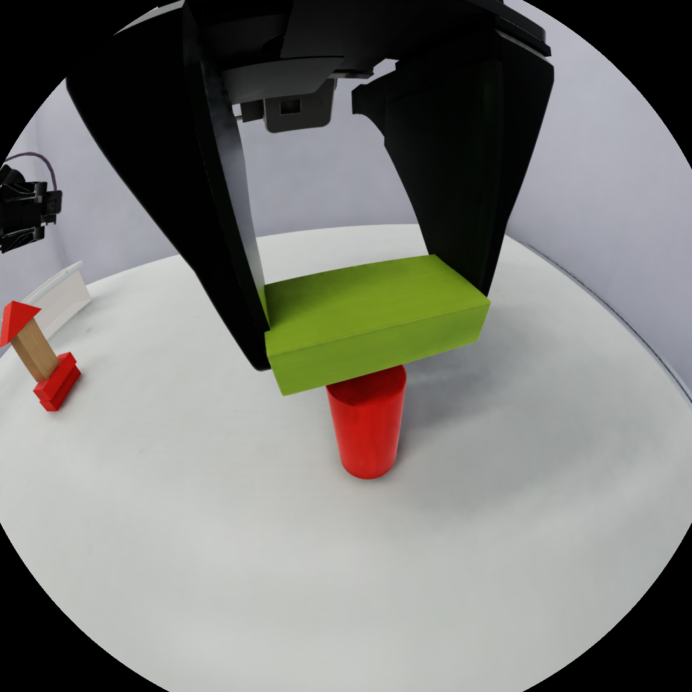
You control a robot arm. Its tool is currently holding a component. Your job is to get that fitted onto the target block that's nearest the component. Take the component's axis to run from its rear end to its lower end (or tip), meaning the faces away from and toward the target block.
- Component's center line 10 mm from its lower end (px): [372, 300]
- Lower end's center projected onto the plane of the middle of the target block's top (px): [372, 375]
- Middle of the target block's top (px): [365, 373]
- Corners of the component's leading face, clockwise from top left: [270, 324], [429, 290], [477, 342], [282, 397]
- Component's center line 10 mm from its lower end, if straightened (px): [371, 298]

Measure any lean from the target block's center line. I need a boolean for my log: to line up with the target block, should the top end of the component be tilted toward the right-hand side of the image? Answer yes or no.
no

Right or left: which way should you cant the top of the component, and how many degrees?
Left, 2 degrees

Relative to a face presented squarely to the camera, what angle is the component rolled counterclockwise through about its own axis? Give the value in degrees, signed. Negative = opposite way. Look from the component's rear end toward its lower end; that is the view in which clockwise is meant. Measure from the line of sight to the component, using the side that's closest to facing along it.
22
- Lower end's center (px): [372, 332]
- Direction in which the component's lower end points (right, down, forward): [0.05, 0.71, 0.70]
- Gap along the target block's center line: 15.8 mm

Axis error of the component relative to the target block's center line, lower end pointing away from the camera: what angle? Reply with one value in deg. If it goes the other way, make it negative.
6

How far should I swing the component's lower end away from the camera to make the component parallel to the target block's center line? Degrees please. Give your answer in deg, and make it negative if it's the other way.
-6
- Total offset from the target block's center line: 2.4 mm
